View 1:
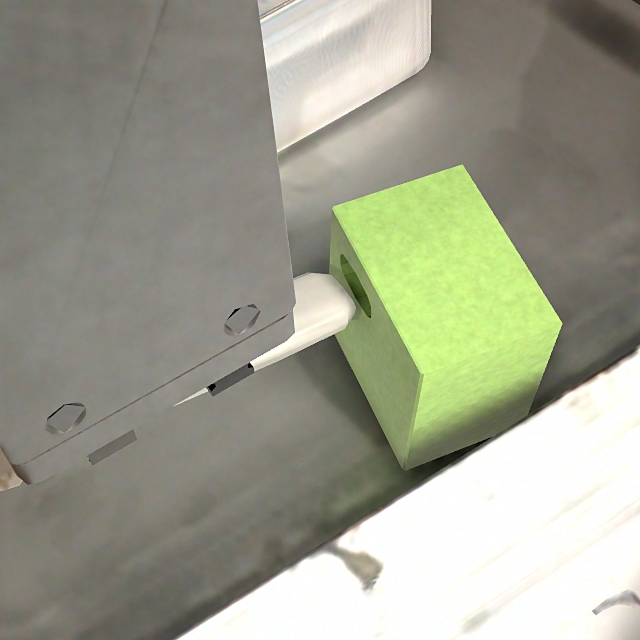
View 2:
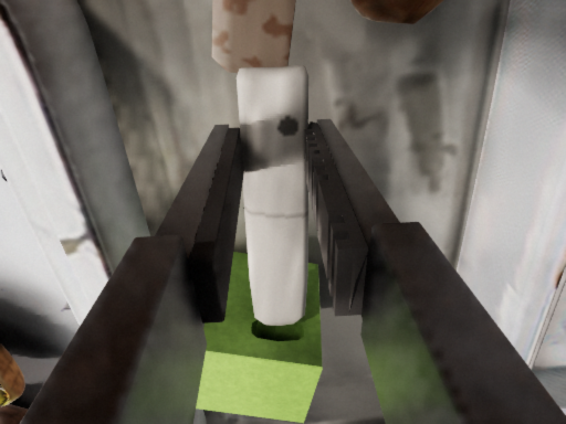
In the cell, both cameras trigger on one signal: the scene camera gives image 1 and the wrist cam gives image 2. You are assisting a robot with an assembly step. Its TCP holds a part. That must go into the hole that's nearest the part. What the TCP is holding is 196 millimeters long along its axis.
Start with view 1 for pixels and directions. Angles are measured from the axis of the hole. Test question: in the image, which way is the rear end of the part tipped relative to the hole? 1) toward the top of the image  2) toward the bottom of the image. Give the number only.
2
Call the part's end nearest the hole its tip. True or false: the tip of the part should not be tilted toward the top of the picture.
True
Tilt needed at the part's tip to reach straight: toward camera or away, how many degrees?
Toward, 9.3°
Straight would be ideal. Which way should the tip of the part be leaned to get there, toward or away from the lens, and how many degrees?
Toward the lens, 9.3°
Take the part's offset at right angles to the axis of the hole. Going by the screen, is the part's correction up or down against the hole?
The correction is up on the screen.
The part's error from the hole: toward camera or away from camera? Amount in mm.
Away from camera, 1.8 mm.
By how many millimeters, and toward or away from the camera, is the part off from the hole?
1.8 mm away from the camera.
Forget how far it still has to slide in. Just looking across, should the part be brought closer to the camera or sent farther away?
closer
